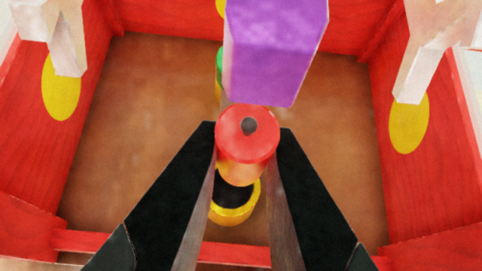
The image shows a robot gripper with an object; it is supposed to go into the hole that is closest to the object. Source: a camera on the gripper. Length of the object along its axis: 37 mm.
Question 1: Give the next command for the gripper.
Tilt the object's rear end 8° away from the viewer, pivoting on its leading end. Shift the object 1.9 mm to the left and 4.1 mm toward the viewer. Then slide it straight in.
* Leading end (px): (240, 163)
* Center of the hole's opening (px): (230, 185)
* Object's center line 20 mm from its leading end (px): (244, 146)
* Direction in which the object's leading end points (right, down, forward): [-0.05, 0.30, 0.95]
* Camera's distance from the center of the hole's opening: 10.8 cm
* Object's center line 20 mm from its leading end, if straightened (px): (246, 136)
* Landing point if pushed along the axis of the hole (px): (238, 174)
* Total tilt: 8°
